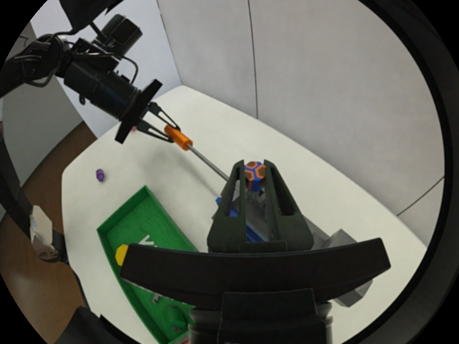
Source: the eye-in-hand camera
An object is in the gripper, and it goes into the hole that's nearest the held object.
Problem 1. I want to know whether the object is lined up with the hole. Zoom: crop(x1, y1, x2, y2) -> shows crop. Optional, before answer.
crop(200, 150, 300, 250)
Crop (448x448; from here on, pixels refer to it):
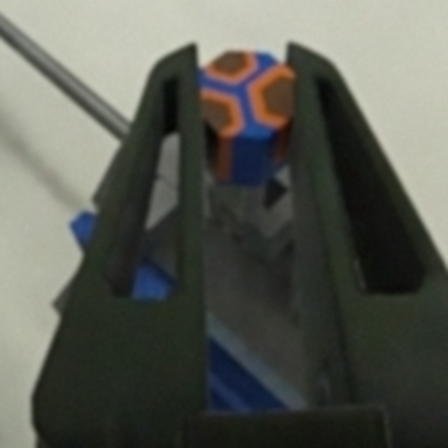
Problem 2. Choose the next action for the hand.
Tilt the object's top 3 degrees left, pivoting on its lower end. Twist it 5 degrees counterclockwise, as seen from its top. Move the object 5 mm right and 7 mm away from the camera. Then guide it straight in.
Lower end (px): (237, 212)
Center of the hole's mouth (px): (263, 187)
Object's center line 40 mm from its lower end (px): (245, 99)
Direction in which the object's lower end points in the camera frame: [0.09, 0.56, 0.82]
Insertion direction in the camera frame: [0.13, 0.58, 0.81]
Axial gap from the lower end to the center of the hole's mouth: 3 mm
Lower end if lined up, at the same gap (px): (264, 180)
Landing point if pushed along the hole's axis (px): (237, 218)
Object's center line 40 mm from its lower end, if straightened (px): (233, 95)
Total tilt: 3 degrees
